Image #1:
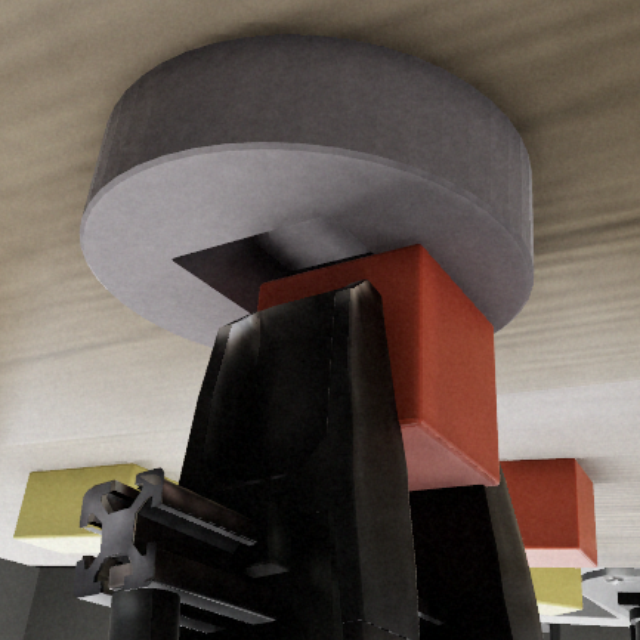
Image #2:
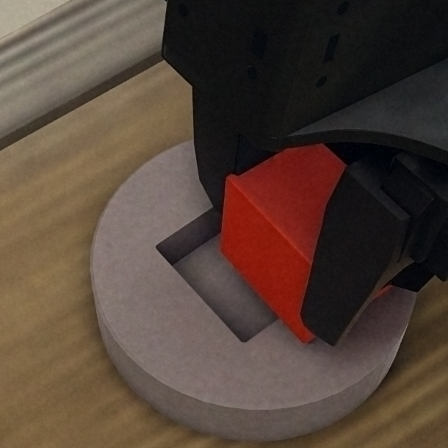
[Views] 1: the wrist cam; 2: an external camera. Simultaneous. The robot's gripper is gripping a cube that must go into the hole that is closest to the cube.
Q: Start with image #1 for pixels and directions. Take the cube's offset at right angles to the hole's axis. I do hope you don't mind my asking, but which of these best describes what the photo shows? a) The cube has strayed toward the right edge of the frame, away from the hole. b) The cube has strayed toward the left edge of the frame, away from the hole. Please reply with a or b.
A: a

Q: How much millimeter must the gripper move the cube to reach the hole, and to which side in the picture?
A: 12.8 mm to the left

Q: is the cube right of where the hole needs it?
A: yes

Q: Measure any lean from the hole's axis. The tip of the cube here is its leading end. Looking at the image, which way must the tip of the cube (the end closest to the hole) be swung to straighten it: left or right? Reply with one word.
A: right

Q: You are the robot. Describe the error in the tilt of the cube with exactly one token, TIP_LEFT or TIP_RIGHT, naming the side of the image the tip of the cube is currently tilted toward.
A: TIP_LEFT

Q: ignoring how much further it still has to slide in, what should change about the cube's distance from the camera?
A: make it closer

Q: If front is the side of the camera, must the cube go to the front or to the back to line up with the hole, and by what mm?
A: To the front, 3.4 mm.

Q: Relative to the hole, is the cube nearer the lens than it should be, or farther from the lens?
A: Farther

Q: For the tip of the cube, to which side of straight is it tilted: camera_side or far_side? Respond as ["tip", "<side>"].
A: ["tip", "far_side"]

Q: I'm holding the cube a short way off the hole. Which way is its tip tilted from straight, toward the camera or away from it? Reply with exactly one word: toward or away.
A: away

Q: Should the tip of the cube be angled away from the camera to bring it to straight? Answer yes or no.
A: no

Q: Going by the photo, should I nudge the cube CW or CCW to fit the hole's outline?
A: Nudge it 2° CCW.
